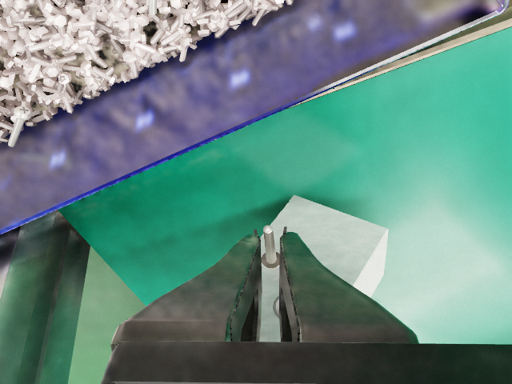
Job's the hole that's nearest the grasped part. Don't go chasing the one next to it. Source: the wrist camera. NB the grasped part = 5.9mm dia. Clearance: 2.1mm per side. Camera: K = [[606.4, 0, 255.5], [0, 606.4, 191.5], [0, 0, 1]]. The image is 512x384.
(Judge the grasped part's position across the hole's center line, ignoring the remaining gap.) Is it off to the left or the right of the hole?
left
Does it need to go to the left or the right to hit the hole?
right
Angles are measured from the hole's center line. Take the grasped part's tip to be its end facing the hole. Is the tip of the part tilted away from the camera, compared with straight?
Yes
